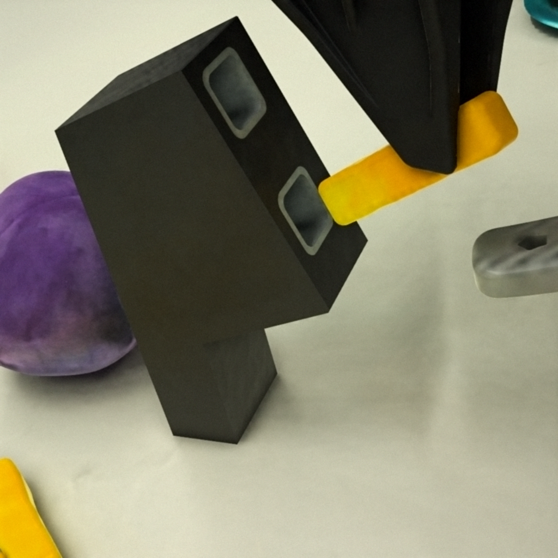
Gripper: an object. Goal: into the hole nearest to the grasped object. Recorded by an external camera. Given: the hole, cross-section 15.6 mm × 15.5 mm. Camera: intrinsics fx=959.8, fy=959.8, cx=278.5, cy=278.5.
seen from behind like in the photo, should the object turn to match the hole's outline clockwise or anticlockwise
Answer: anticlockwise

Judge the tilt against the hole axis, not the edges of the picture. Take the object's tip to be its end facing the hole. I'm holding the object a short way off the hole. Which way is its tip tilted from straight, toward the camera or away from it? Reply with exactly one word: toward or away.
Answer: away

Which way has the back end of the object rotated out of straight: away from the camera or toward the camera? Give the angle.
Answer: Toward the camera, 11°

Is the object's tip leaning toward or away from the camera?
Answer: It's leaning away from the camera.

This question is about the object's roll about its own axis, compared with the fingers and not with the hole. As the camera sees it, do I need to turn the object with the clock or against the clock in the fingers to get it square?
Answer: with

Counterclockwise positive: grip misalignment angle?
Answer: +5°

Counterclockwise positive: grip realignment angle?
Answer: -5°

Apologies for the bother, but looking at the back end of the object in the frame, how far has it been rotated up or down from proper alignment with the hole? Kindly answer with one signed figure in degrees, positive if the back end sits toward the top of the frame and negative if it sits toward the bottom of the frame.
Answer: +7°

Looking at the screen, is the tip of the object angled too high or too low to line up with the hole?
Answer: Too low
